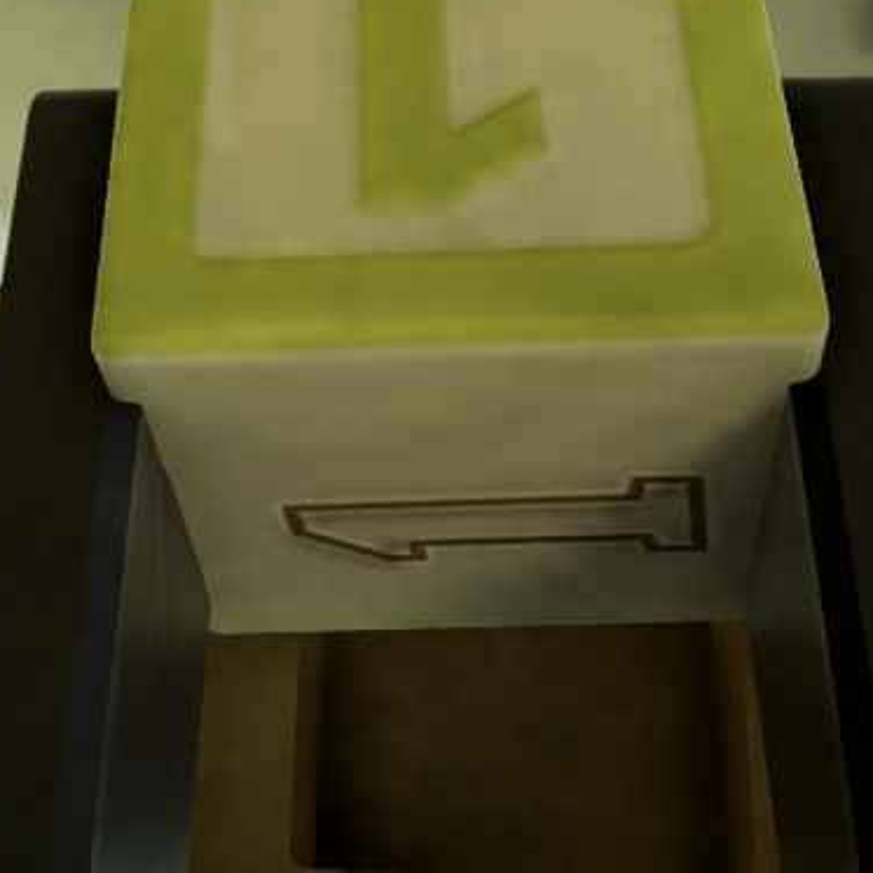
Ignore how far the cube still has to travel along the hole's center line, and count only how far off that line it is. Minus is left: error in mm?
-3 mm

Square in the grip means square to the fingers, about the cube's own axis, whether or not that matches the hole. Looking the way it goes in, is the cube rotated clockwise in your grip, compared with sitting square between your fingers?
No

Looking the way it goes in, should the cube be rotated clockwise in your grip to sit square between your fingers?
Yes

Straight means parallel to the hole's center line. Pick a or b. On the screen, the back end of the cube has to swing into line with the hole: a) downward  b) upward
a

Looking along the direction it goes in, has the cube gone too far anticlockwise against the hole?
Yes

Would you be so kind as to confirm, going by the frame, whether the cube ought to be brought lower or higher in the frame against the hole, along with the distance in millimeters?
Lower, 7 mm

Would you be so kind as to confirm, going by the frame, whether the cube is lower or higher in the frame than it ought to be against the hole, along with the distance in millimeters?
Higher, 7 mm
